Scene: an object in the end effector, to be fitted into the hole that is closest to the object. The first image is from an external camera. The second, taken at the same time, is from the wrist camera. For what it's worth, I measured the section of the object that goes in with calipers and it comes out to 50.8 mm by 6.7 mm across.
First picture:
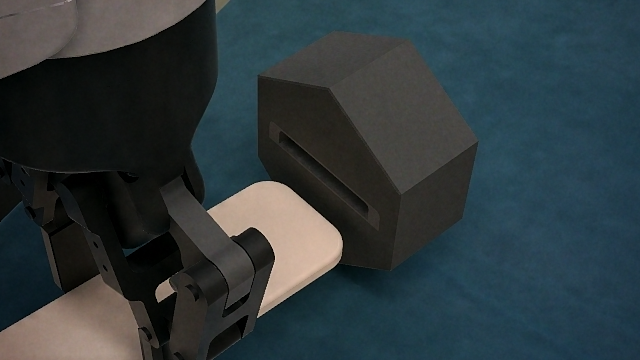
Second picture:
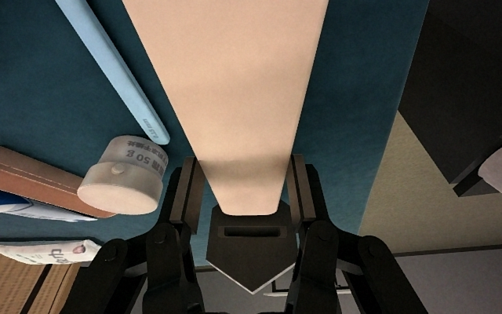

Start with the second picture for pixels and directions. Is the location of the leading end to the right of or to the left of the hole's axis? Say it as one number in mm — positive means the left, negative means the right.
0.8
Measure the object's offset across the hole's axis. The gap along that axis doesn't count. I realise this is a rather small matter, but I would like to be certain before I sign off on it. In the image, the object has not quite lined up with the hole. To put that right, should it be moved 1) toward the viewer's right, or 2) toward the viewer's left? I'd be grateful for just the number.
1
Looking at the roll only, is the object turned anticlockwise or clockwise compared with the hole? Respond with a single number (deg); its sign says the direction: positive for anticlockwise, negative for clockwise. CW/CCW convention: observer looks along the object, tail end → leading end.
1
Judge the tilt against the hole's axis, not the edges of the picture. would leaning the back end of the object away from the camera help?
yes
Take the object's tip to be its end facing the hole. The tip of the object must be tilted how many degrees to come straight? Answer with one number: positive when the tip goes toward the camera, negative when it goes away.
+4°
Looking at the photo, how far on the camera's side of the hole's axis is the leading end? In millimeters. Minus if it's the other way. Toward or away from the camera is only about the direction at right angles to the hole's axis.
-16.6
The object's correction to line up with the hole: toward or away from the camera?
Toward
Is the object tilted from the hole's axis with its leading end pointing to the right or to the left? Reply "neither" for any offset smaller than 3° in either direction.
neither
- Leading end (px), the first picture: (312, 211)
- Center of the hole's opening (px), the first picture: (322, 173)
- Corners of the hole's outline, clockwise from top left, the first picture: (279, 128), (369, 205), (367, 220), (278, 143)
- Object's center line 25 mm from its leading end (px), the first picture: (266, 240)
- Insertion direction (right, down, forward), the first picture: [0.74, -0.49, 0.46]
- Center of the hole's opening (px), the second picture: (252, 231)
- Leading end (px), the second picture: (249, 212)
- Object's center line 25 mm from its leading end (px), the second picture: (248, 203)
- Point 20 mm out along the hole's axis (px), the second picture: (251, 224)
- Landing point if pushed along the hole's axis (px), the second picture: (250, 214)
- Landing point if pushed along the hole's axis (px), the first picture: (324, 203)
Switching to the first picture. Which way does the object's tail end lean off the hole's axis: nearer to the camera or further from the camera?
Nearer
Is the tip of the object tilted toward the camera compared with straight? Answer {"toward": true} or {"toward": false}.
{"toward": false}
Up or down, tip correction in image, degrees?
Up 2°
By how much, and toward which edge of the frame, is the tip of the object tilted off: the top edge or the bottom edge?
2° toward the bottom edge
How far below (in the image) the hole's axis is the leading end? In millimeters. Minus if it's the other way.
10.4
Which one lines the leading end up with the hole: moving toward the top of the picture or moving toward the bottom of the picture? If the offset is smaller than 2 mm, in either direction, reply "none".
Up
